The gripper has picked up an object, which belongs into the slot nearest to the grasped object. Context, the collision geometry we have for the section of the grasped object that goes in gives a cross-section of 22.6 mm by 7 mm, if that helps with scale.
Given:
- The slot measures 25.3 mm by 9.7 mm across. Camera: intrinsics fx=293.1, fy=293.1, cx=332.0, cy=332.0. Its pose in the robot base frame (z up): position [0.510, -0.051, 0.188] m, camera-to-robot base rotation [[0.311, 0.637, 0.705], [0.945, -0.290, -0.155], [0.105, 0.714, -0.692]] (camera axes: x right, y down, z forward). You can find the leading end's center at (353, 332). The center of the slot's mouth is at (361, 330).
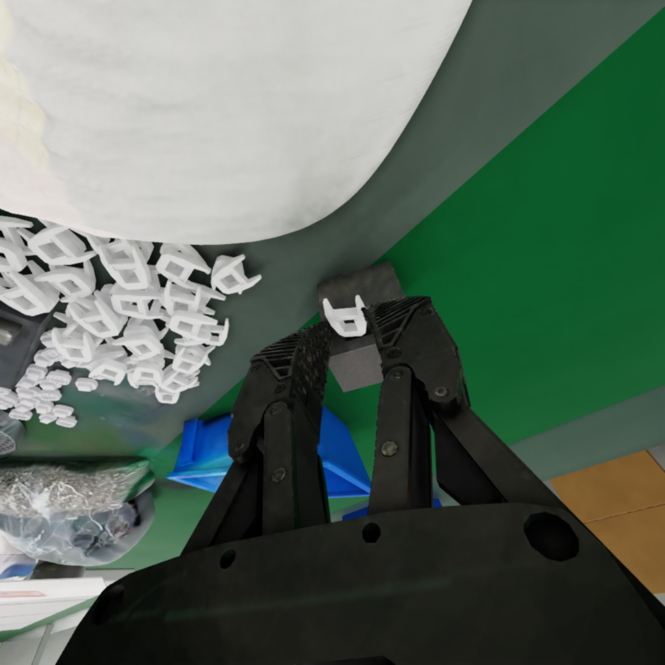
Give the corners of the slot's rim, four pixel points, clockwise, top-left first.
(342, 331), (379, 319), (382, 330), (343, 342)
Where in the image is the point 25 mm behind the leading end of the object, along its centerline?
(342, 306)
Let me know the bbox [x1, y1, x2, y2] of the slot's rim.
[342, 319, 382, 342]
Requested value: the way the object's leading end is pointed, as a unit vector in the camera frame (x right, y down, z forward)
[0.30, 0.59, 0.75]
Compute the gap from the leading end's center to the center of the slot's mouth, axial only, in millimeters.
1 mm
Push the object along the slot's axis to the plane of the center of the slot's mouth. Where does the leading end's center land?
(354, 334)
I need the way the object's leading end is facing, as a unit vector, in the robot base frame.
[1.00, 0.00, -0.06]
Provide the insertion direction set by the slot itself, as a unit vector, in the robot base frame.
[1.00, 0.00, 0.00]
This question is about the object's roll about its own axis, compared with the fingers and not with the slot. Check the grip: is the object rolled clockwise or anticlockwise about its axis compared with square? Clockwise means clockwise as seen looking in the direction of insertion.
Clockwise
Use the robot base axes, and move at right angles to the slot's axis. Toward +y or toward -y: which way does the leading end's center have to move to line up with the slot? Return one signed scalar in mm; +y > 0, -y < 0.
5
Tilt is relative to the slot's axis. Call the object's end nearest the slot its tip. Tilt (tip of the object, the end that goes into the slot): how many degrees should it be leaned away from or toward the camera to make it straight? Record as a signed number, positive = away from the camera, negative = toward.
-4°
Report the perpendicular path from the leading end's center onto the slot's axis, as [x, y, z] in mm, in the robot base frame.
[0.0, 5.1, -0.7]
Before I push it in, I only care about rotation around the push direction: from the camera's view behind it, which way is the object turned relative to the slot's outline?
Clockwise
